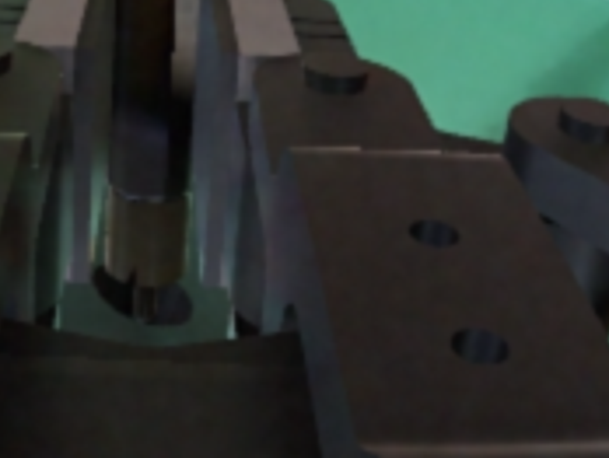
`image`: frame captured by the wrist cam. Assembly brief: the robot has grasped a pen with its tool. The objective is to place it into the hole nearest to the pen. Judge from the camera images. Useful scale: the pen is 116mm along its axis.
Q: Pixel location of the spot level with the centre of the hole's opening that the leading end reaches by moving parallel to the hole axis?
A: (141,325)
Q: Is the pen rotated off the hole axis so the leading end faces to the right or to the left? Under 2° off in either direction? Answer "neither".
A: right
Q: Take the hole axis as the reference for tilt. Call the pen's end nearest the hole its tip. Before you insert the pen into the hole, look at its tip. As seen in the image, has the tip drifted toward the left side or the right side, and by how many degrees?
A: The right side, 16 degrees
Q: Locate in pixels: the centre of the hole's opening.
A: (142,293)
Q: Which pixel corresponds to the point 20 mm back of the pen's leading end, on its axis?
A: (151,168)
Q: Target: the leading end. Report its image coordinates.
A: (143,321)
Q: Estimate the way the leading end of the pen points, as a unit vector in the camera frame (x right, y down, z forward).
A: [-0.05, 0.93, 0.36]
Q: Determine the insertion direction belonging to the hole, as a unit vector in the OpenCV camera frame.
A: [-0.32, 0.85, 0.42]
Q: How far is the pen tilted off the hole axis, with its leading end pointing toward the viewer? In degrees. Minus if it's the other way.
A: 3
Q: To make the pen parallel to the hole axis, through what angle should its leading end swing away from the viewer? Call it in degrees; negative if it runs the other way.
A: 3
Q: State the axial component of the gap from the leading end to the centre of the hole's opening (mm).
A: 0.8 mm
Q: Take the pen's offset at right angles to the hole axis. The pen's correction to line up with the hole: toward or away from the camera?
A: Away
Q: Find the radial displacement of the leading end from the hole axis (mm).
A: 7.0 mm
